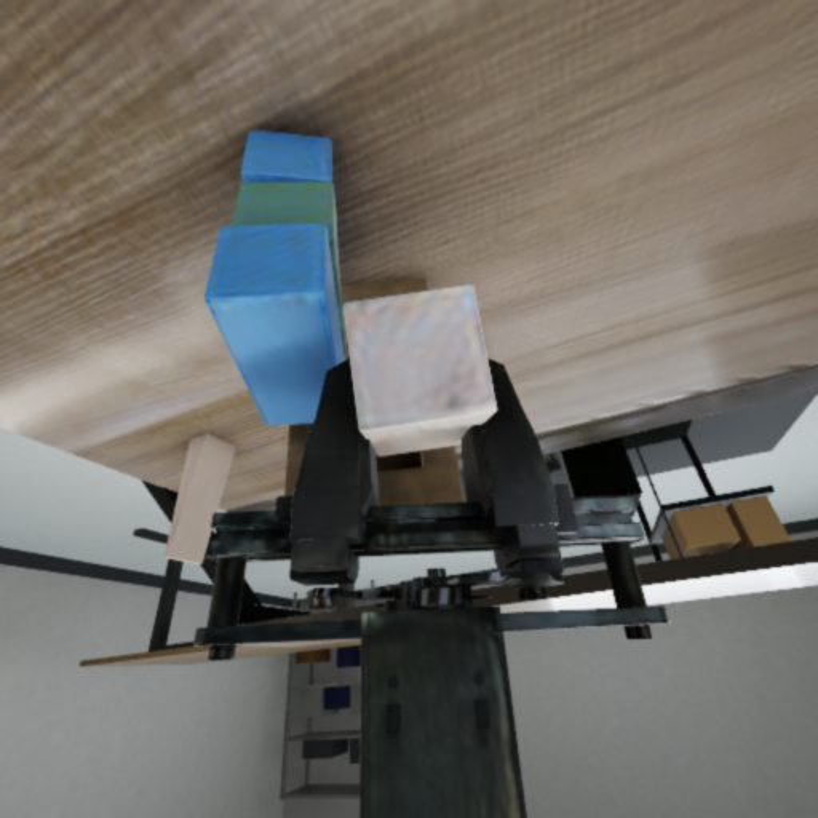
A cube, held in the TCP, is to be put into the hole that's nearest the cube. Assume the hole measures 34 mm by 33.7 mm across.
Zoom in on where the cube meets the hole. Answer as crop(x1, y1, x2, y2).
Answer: crop(210, 130, 610, 530)
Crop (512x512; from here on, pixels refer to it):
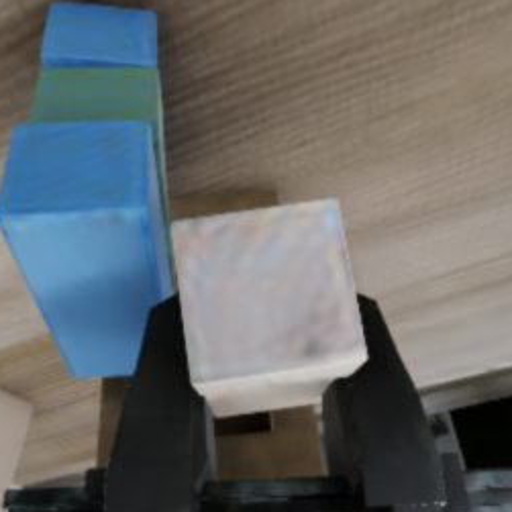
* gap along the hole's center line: 19.1 mm
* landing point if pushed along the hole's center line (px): (262, 391)
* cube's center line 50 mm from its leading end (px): (257, 307)
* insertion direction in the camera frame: [0.04, 0.53, 0.85]
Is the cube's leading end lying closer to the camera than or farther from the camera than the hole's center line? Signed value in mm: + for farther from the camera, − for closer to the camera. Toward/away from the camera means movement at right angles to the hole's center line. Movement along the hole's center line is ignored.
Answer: -3.8
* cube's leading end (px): (260, 358)
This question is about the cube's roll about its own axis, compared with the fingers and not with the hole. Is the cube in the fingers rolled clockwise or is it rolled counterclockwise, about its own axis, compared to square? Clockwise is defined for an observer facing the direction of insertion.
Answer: counterclockwise
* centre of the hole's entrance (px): (213, 387)
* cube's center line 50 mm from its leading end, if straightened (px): (252, 225)
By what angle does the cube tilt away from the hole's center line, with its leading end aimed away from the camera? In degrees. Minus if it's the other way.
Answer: 21
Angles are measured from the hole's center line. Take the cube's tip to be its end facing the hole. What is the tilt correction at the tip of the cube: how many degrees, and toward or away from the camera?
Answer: 21° toward the camera
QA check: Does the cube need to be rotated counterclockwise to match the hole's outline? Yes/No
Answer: No
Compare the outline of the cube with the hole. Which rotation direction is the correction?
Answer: Clockwise
